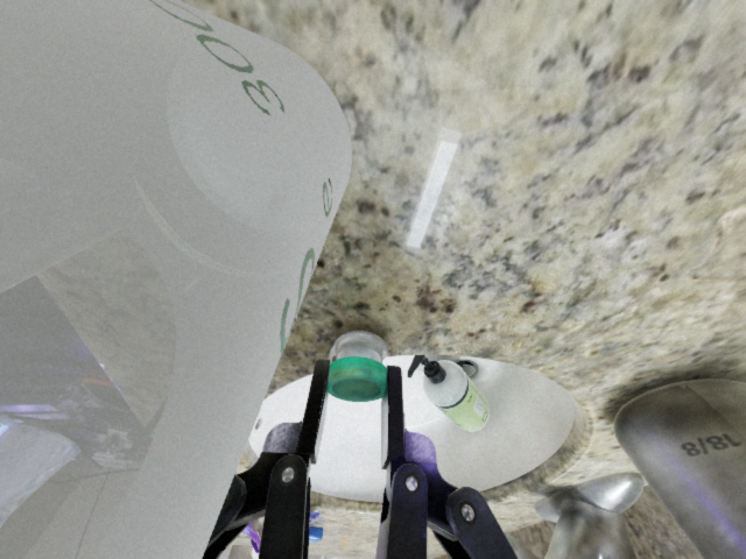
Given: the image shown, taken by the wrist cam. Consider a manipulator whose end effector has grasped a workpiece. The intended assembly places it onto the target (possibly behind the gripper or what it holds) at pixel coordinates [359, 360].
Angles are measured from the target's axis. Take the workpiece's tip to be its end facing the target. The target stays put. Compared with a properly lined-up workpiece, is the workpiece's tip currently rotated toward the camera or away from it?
The tip is rotated 7° toward the camera.
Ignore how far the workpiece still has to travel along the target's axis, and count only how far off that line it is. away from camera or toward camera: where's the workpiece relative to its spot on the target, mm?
toward camera, 7.3 mm
